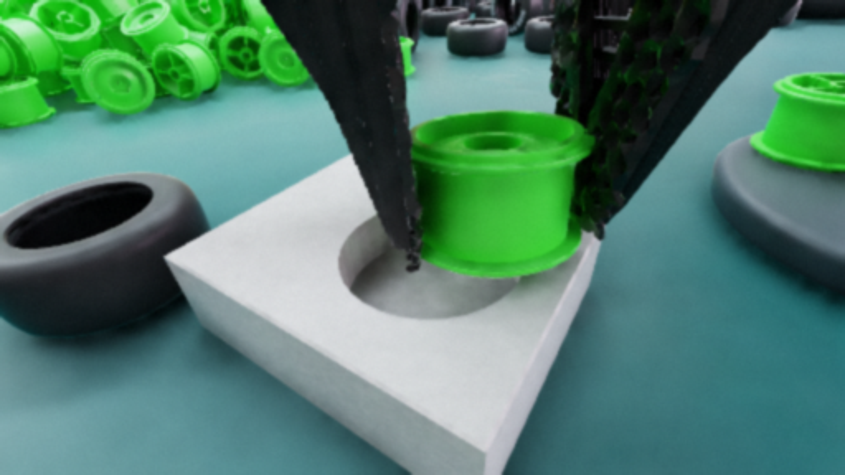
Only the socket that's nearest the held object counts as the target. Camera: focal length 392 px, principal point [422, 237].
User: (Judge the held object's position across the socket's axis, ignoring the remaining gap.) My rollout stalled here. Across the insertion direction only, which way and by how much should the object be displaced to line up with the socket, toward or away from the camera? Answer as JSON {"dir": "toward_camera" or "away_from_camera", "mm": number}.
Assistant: {"dir": "toward_camera", "mm": 2.0}

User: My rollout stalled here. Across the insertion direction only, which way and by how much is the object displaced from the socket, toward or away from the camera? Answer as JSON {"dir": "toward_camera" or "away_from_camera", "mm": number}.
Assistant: {"dir": "away_from_camera", "mm": 2.0}

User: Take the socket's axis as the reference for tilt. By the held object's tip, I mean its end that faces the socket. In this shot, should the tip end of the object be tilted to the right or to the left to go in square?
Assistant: It should be tilted to the left.

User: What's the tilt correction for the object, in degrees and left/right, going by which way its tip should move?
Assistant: 2° left

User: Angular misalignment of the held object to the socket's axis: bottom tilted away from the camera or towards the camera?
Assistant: towards

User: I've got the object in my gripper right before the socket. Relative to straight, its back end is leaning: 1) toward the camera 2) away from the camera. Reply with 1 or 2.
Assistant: 2

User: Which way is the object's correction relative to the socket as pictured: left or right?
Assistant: Left

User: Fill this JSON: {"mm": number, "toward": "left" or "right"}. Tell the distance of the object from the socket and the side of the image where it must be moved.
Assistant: {"mm": 12.2, "toward": "left"}

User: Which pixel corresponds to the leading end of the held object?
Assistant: [490, 235]

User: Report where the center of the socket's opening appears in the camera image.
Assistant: [431, 249]

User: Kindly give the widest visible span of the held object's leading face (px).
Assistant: 172 px

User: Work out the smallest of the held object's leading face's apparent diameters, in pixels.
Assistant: 83 px

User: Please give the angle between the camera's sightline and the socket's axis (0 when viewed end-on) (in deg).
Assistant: 52°

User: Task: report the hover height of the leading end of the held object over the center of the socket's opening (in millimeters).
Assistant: 2.4 mm

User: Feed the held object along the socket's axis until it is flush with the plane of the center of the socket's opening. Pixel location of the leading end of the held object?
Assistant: [490, 244]
